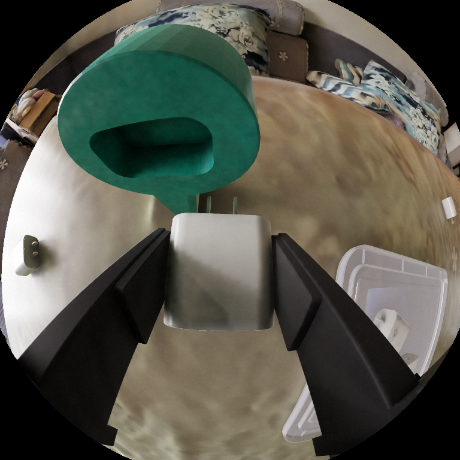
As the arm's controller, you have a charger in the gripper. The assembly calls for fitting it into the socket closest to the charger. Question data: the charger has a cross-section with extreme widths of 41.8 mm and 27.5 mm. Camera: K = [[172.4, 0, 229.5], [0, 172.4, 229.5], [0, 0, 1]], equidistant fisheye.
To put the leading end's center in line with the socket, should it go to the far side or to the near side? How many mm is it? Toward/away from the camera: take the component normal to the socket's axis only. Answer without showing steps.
23.1 mm to the near side
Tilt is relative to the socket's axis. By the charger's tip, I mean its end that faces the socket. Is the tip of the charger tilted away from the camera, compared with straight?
Yes
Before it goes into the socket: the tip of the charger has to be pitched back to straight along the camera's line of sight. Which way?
Toward the lens
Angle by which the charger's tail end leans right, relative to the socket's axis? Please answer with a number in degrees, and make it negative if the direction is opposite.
-2
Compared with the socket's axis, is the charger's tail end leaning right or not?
no
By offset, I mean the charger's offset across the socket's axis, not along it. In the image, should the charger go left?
Yes
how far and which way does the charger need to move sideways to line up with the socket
33.1 mm left
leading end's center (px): (222, 197)
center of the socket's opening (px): (150, 154)
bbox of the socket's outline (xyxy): [89, 117, 213, 177]
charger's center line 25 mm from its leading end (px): (220, 246)
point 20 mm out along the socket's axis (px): (138, 203)
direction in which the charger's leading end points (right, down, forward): [0.01, -0.93, 0.37]
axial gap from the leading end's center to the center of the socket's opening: 4.7 mm
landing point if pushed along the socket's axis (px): (222, 189)
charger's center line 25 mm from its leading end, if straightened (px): (221, 248)
